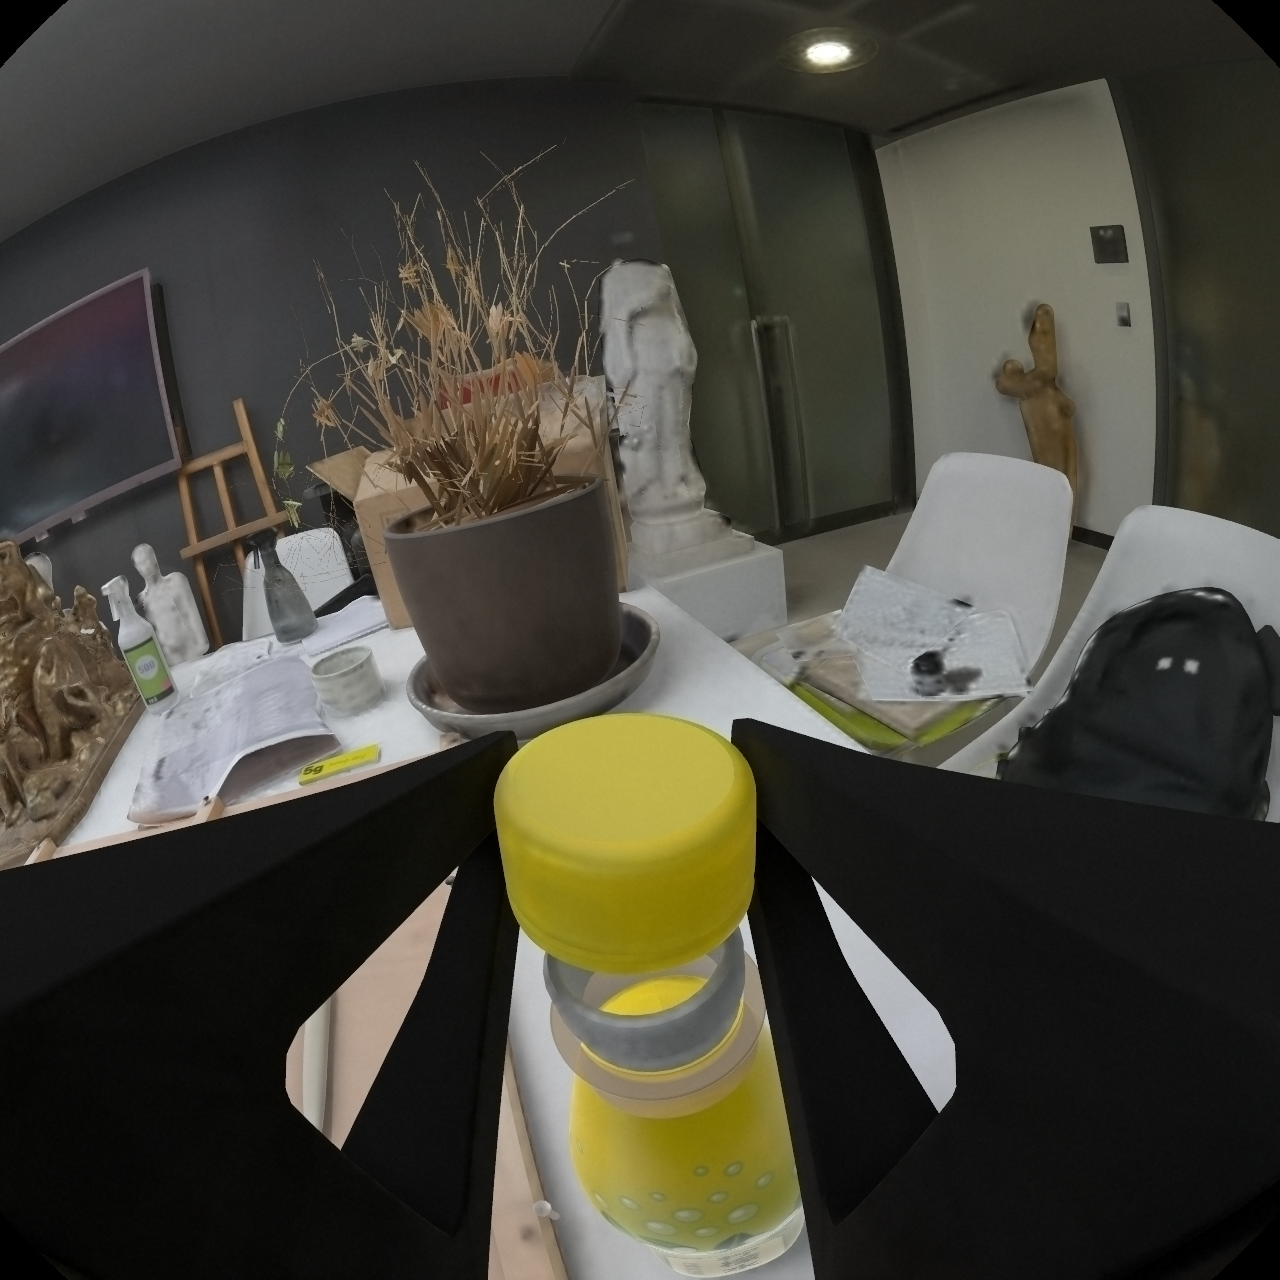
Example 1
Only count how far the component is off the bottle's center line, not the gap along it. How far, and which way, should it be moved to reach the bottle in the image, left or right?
1 mm left
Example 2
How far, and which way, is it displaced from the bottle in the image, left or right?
1 mm right
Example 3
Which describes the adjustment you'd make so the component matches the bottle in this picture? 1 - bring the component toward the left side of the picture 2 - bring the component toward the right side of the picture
1
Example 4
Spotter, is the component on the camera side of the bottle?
No
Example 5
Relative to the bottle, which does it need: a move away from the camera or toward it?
toward
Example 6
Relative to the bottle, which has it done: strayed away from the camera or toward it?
away
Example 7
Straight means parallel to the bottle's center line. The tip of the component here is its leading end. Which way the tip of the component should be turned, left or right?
It should be turned to the right.
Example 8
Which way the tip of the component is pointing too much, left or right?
It points too much to the left.
